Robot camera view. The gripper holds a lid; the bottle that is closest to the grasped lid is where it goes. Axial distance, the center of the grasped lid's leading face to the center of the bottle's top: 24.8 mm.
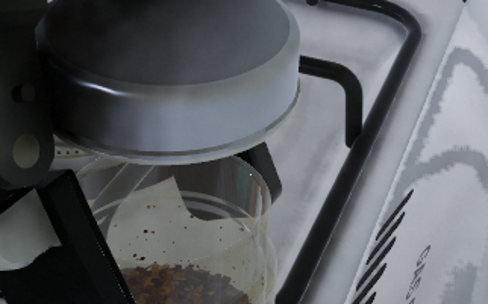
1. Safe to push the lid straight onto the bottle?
Yes. It's lined up and straight, so push it straight on.
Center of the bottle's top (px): [167, 199]
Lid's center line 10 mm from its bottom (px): [171, 41]
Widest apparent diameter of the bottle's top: 215 px
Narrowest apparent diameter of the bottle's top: 128 px
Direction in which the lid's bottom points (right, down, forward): [-0.14, 0.87, 0.47]
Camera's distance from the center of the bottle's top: 20.6 cm
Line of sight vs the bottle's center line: 52.1°
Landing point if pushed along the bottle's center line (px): [168, 199]
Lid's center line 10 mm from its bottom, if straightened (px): [171, 40]
